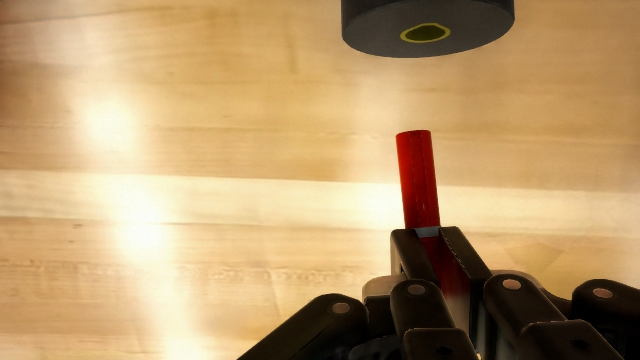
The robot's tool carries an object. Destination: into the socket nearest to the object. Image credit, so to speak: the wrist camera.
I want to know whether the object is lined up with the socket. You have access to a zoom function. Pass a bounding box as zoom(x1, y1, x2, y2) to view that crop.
zoom(290, 0, 610, 320)
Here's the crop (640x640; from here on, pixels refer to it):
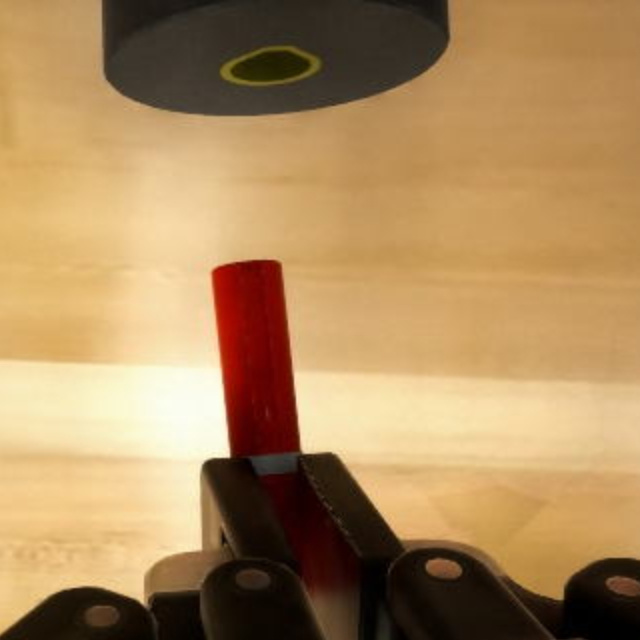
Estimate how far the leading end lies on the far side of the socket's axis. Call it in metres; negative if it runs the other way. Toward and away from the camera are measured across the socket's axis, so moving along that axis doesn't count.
0.0003
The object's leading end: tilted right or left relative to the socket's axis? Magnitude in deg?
4° left
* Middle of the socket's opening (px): [270, 66]
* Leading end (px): [246, 265]
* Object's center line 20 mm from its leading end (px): [259, 389]
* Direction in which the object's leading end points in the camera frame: [-0.09, -0.99, 0.09]
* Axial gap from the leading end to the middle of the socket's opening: 0.0322 m
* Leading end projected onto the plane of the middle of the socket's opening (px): [240, 69]
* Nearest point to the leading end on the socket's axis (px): [277, 264]
